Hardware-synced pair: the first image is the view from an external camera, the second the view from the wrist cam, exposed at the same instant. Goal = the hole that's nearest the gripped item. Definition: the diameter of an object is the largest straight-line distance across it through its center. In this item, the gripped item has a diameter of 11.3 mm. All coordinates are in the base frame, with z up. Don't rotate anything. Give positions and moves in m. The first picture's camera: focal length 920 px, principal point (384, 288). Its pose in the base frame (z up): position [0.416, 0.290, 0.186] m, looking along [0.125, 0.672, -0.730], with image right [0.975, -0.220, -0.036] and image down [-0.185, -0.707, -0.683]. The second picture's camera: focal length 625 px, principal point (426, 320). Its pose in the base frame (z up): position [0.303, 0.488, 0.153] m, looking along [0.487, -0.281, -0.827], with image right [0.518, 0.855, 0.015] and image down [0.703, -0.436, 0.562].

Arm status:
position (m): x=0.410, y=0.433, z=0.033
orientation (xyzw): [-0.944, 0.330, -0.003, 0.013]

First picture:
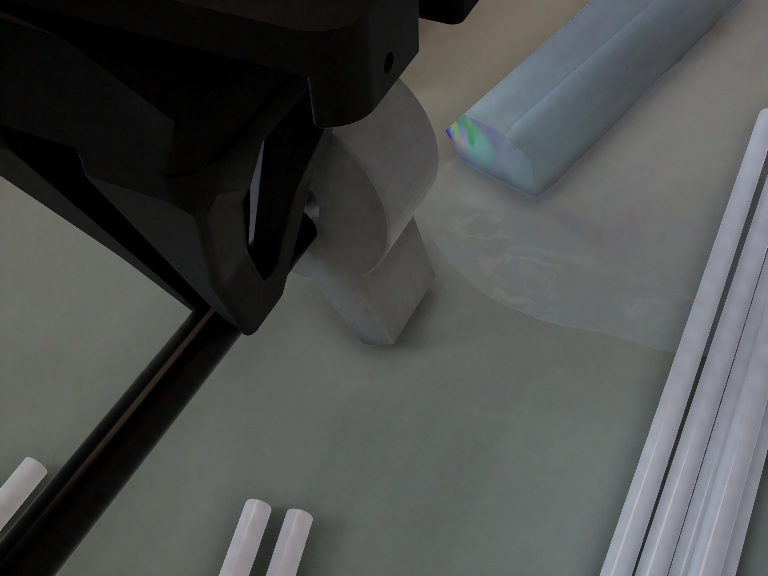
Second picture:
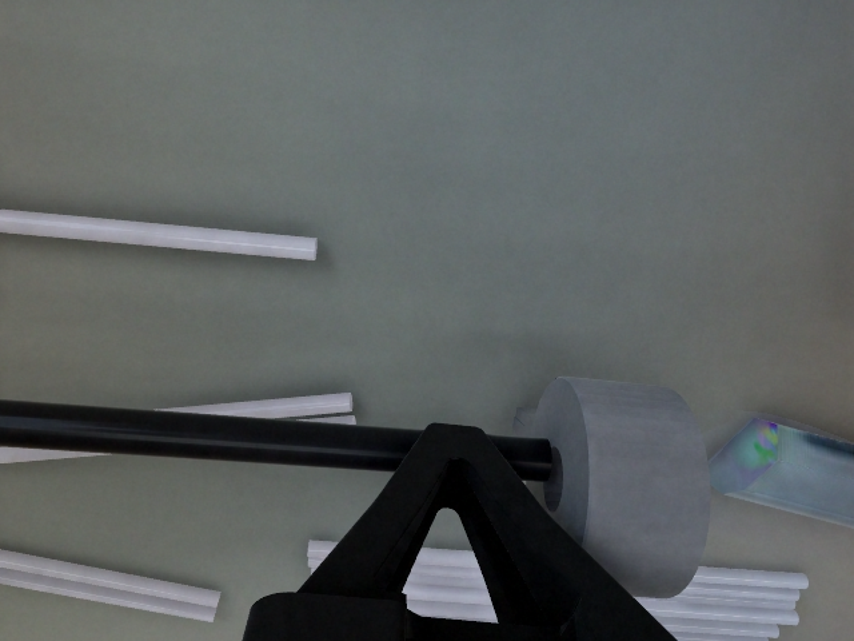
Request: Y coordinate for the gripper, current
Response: 0.433
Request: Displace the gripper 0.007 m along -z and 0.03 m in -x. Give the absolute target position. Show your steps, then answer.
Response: Now at x=0.410, y=0.433, z=0.033
Move by x=-0.030, y=0.000, z=-0.007
x: 0.410 - 0.030 = 0.380
y: 0.433 + 0.000 = 0.433
z: 0.033 - 0.007 = 0.026
Answer: x=0.380, y=0.433, z=0.026
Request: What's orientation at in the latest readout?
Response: [-0.944, 0.330, -0.003, 0.013]
